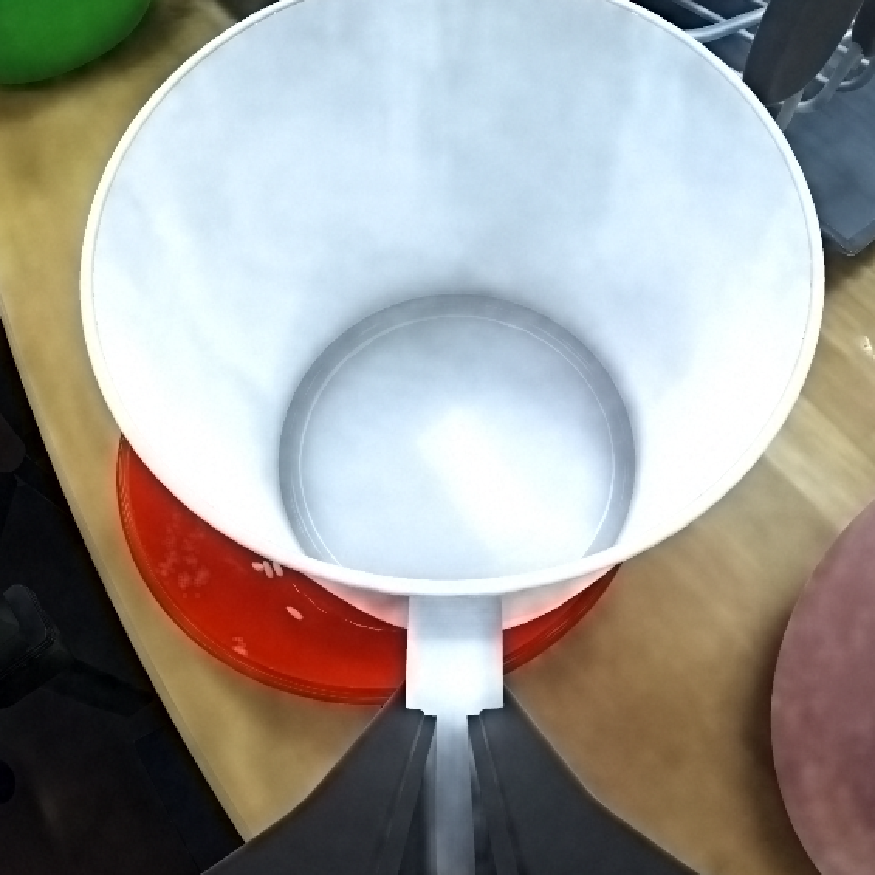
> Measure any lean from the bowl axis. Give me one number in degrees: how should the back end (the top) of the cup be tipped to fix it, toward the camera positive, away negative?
-12°

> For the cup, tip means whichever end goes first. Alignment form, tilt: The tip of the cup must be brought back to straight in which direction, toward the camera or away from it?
The tip must be brought back 12° toward the camera.

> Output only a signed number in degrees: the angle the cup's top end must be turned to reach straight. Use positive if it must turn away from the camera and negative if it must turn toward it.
12

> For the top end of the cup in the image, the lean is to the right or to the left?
left

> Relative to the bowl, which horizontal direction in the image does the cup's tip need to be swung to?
Left

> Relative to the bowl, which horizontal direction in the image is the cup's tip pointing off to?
Right

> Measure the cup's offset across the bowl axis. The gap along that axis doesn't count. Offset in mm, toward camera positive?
11.4 mm

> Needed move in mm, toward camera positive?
-11.4 mm

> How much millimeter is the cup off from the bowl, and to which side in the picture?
15.5 mm to the right

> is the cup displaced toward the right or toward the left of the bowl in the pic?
toward the right

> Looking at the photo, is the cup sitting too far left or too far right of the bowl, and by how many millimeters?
Too far right, 15.5 mm
